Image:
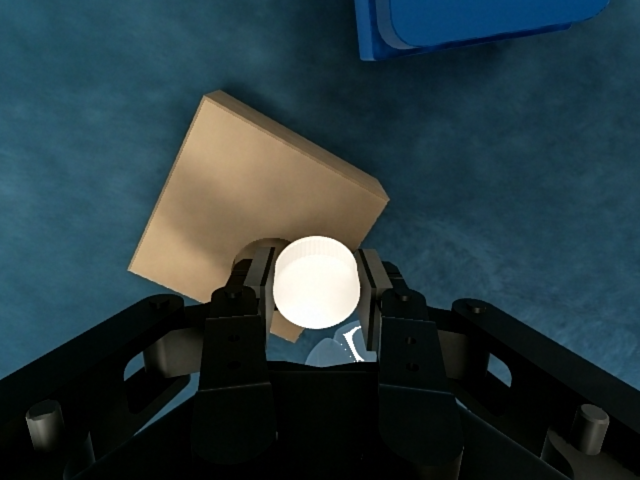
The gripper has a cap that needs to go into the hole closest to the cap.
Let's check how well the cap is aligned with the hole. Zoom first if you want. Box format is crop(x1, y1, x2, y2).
crop(150, 120, 470, 440)
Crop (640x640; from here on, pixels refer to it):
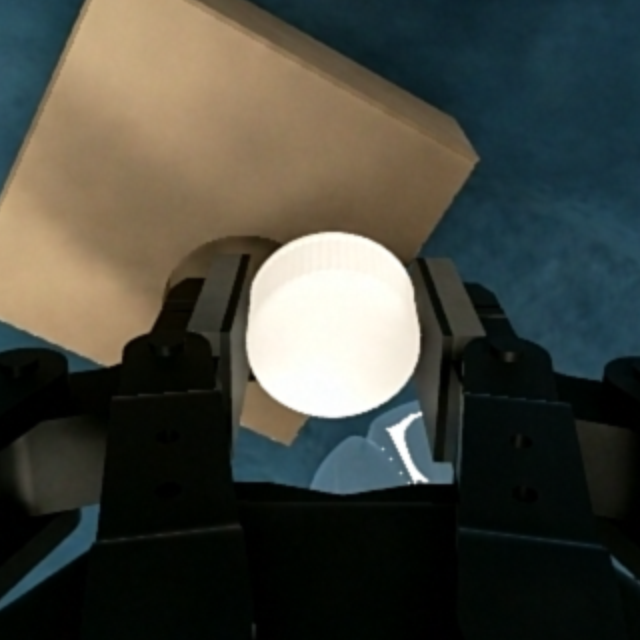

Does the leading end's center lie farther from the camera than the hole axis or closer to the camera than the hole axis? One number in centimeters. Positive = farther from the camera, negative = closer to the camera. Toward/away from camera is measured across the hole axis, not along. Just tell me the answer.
-0.53
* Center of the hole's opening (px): (245, 311)
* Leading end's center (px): (332, 306)
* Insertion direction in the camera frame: [-0.03, -0.40, 0.92]
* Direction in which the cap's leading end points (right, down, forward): [-0.03, -0.44, 0.90]
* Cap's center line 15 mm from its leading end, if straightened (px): (334, 347)
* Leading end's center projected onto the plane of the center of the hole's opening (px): (331, 291)
